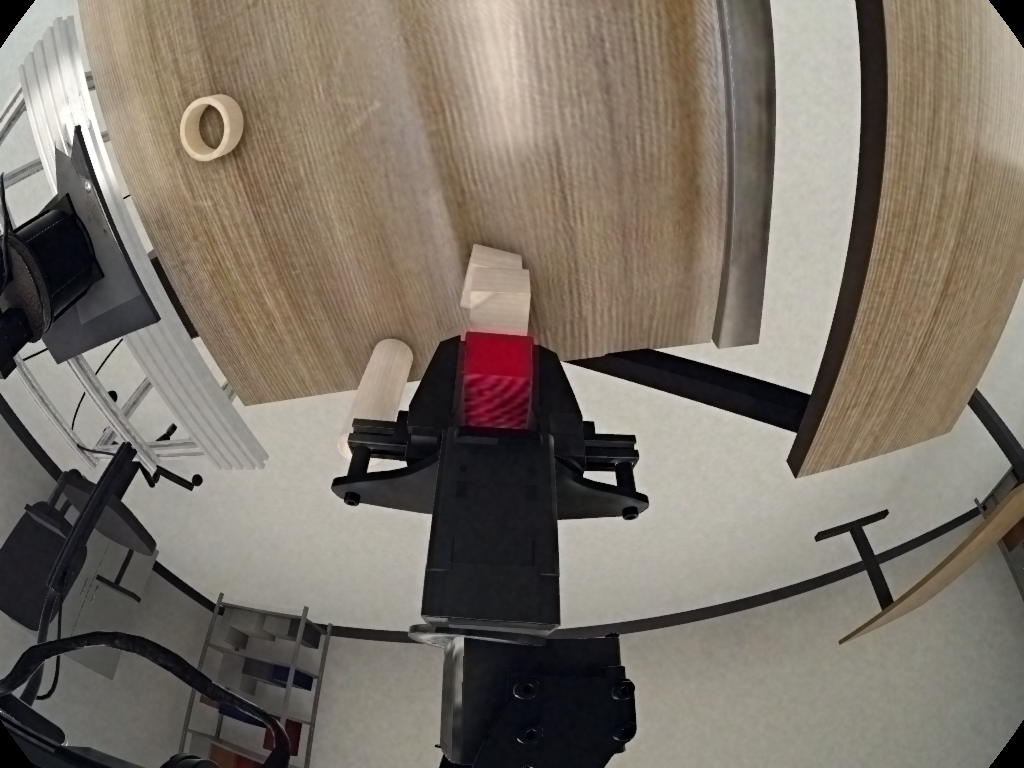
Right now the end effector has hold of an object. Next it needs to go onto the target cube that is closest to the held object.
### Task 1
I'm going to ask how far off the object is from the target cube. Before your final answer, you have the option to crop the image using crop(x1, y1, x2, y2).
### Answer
crop(400, 260, 620, 480)
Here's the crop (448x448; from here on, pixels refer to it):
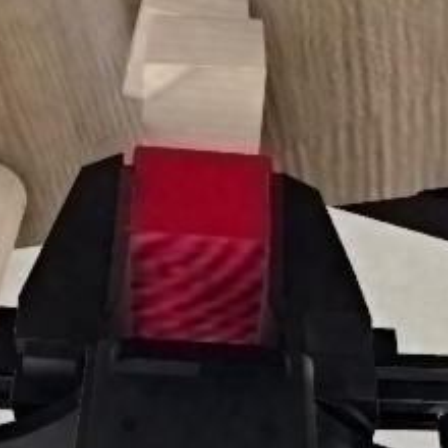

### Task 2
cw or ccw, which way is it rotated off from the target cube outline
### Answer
cw

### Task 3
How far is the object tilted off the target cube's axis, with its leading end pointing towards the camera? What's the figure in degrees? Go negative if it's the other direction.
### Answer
-4

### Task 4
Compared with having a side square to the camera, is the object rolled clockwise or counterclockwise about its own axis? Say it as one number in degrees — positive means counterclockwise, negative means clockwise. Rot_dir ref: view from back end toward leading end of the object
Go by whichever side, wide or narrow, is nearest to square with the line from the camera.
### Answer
-3
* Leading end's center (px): (198, 208)
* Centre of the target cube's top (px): (202, 118)
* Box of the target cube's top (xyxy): [141, 63, 267, 170]
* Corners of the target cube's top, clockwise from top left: (141, 63), (267, 69), (258, 170), (141, 165)
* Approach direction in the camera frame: [0.00, -0.64, 0.76]
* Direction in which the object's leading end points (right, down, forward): [-0.01, -0.60, 0.80]
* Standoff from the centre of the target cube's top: 36.8 mm
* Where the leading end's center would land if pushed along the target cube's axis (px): (202, 118)
